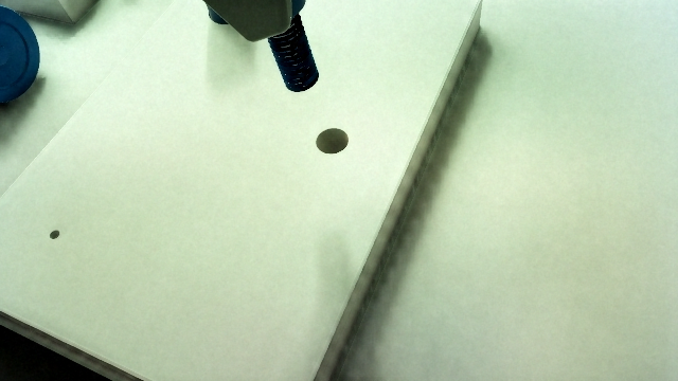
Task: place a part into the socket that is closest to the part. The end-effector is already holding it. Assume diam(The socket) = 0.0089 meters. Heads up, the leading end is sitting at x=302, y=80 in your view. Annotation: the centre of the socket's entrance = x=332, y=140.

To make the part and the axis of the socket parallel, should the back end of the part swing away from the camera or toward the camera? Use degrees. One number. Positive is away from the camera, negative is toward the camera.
-3
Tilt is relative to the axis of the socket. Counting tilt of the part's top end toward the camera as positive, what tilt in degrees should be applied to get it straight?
3°
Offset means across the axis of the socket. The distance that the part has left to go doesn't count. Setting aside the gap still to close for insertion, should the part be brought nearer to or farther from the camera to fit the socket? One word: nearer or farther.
farther
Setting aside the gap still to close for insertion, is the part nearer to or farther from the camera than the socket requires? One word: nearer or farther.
nearer
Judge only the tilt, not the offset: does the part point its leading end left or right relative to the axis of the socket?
Right
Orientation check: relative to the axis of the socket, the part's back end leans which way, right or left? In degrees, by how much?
Left, 4°
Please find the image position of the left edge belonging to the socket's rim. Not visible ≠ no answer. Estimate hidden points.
x=316, y=144
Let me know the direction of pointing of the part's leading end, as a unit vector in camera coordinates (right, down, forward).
[0.20, 0.58, 0.79]
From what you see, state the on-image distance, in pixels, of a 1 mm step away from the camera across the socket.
2.8
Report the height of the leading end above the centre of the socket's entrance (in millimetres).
27.7 mm
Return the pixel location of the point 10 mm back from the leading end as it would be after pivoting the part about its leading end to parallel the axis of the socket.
x=294, y=46
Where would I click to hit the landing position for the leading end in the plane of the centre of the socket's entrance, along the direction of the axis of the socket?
x=319, y=153
